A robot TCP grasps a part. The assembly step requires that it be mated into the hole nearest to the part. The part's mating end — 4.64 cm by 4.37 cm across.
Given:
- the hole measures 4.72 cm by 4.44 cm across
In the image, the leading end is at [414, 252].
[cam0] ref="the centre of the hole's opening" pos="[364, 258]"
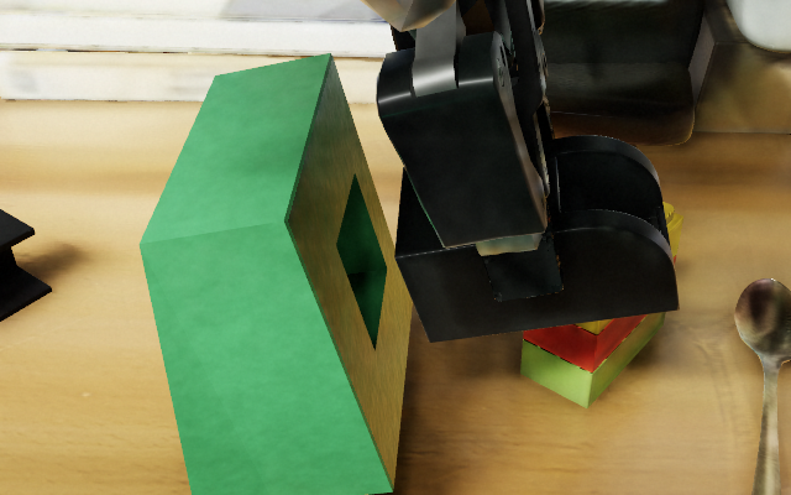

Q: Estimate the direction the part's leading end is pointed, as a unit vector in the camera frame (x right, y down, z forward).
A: [-0.96, 0.13, 0.23]
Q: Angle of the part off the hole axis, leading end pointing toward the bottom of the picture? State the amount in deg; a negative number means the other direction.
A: -1
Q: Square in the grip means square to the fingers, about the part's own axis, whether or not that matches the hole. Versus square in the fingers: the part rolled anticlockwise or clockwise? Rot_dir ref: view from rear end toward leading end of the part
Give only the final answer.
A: anticlockwise
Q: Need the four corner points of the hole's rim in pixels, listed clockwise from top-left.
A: [352, 165], [387, 268], [375, 353], [336, 246]
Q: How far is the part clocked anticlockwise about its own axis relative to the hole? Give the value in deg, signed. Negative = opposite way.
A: 10
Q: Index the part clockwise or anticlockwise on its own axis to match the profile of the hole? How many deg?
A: 10° clockwise
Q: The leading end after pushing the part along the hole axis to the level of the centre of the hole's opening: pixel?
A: [364, 260]
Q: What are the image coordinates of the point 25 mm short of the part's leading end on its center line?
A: [488, 242]
